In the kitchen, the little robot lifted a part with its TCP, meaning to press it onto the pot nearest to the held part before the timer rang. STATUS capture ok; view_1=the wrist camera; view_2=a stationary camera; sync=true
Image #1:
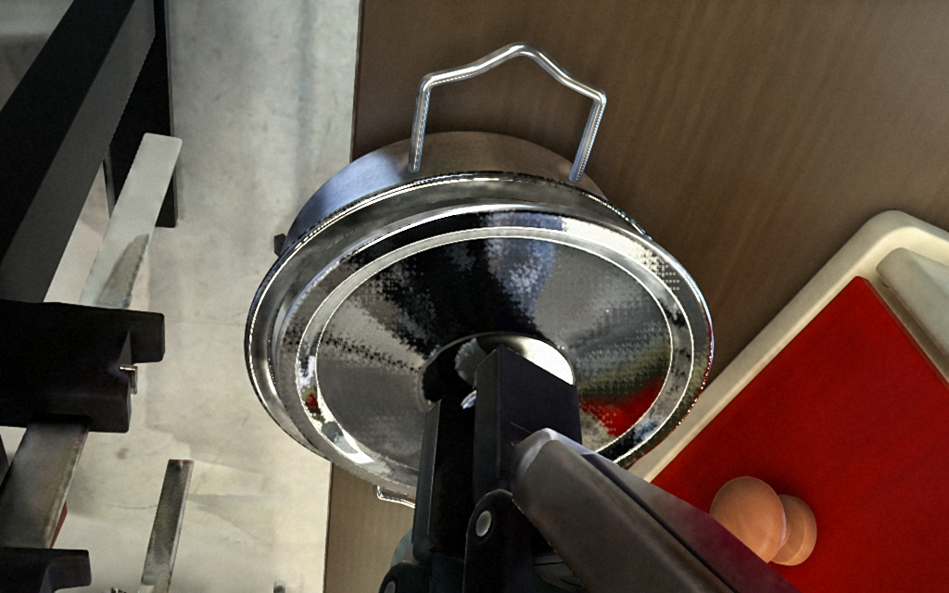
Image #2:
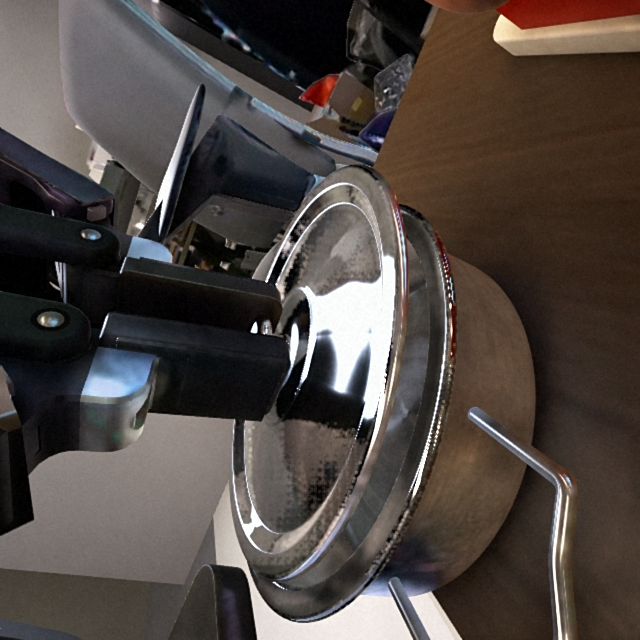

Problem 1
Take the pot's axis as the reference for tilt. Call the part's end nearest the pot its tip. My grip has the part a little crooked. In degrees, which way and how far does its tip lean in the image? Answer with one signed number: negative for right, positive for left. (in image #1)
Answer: -5°
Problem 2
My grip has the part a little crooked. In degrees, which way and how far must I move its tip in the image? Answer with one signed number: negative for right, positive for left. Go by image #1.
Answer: 5°
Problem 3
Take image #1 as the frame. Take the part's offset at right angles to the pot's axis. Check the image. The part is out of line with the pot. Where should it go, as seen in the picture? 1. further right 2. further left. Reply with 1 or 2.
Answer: 2
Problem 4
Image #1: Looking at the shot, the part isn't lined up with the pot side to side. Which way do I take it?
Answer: Left
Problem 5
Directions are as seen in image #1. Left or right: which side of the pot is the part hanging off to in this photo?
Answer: right
